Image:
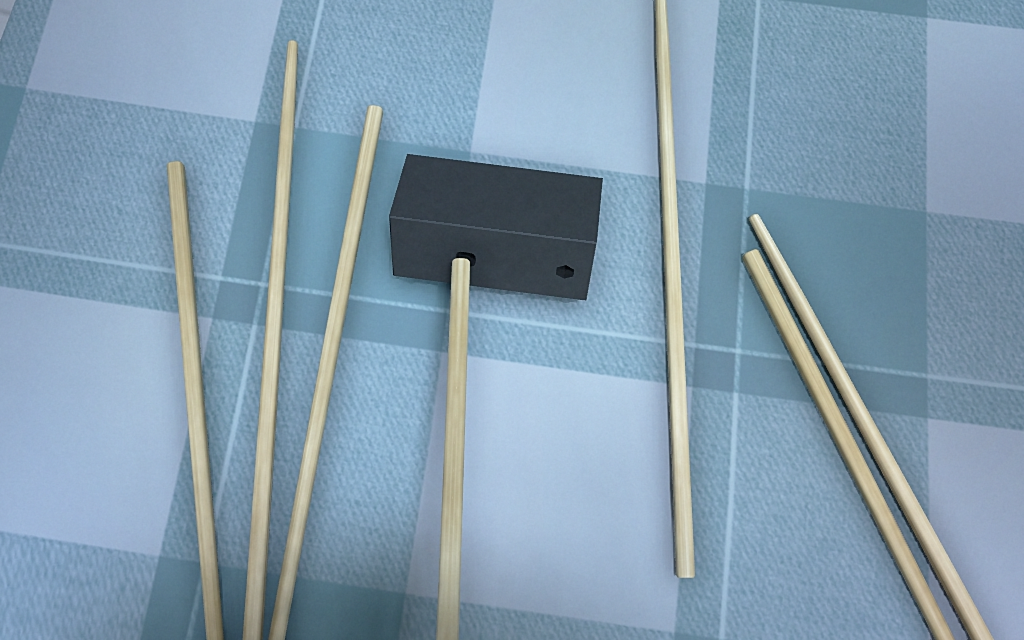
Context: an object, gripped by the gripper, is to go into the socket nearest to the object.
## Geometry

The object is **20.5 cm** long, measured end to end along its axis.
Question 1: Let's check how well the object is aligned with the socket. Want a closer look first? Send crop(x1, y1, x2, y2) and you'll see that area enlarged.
crop(400, 180, 550, 330)
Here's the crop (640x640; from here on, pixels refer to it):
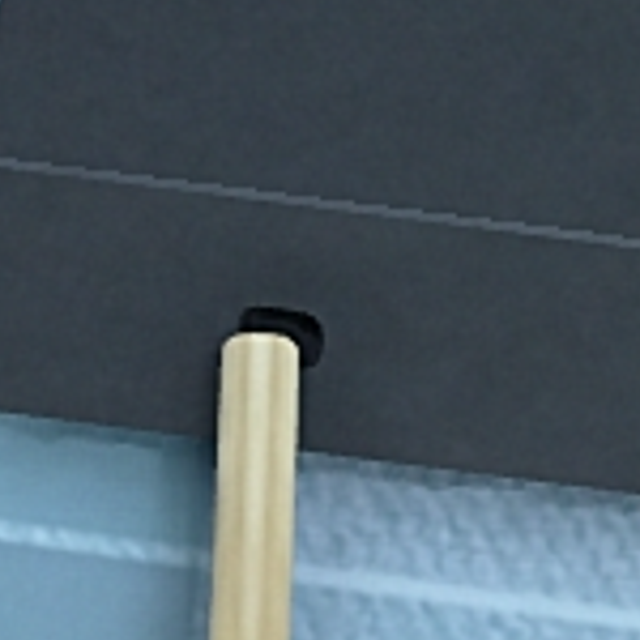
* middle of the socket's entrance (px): [280, 338]
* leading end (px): [260, 355]
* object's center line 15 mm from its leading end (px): [254, 525]
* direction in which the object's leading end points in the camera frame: [-0.01, -0.77, 0.63]
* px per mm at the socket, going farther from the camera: 9.6
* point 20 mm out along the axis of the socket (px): [233, 556]
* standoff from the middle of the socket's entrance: 7.6 mm
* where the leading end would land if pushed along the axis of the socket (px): [277, 275]
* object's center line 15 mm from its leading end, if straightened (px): [224, 524]
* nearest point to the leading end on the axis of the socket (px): [263, 418]

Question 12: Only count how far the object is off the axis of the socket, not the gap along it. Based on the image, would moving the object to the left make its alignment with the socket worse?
Yes

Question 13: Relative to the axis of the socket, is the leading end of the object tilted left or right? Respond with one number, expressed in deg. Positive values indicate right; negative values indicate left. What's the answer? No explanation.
-7.3

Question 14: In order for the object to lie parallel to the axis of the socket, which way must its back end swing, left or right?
left

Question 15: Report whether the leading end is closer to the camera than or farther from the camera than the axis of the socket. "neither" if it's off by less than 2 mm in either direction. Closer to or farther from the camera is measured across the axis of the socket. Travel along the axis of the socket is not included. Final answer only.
closer

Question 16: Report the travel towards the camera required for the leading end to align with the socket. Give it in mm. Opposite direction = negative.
-6.3

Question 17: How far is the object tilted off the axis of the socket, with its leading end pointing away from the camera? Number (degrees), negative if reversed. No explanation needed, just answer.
+1.5
